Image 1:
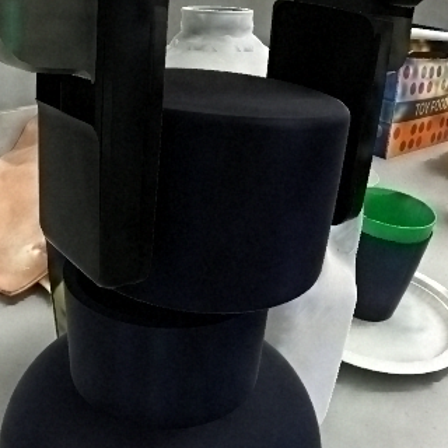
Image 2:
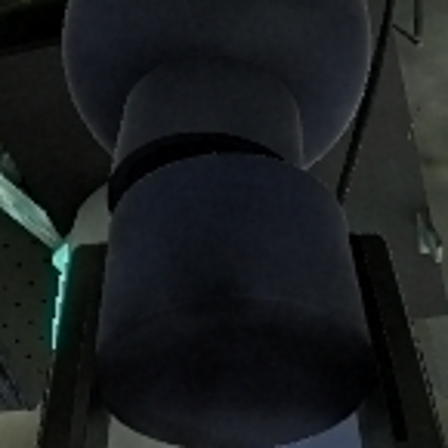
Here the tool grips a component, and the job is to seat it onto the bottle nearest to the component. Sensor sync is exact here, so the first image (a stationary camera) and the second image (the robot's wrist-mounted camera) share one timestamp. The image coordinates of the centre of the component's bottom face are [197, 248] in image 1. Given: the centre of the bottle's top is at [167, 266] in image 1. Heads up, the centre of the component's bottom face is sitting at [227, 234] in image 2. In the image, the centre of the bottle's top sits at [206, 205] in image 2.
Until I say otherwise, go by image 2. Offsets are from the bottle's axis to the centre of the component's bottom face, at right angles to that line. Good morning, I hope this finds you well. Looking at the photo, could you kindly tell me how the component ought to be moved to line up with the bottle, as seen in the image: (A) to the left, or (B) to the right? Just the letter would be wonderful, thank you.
A
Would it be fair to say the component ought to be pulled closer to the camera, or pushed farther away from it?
pulled
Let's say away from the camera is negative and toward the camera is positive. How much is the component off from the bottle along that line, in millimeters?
-2.8 mm
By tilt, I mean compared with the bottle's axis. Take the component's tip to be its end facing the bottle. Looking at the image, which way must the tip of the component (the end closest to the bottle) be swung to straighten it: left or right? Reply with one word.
right
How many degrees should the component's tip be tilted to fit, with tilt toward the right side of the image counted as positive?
3.3°
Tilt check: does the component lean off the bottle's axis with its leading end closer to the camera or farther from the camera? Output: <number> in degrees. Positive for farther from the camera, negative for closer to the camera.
-0.1
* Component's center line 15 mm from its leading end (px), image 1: [206, 163]
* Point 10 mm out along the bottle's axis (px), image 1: [169, 213]
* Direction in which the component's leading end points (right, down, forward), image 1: [-0.03, 0.89, 0.46]
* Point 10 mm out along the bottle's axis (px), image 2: [203, 251]
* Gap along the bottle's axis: 3.8 mm
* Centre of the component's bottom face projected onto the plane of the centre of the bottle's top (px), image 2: [228, 217]
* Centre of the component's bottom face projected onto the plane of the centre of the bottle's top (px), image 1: [196, 267]
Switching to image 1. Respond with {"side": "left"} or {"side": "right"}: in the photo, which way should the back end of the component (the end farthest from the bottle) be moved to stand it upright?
{"side": "left"}
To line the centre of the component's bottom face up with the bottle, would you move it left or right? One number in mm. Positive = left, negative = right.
+4.9
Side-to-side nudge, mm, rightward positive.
-4.9 mm
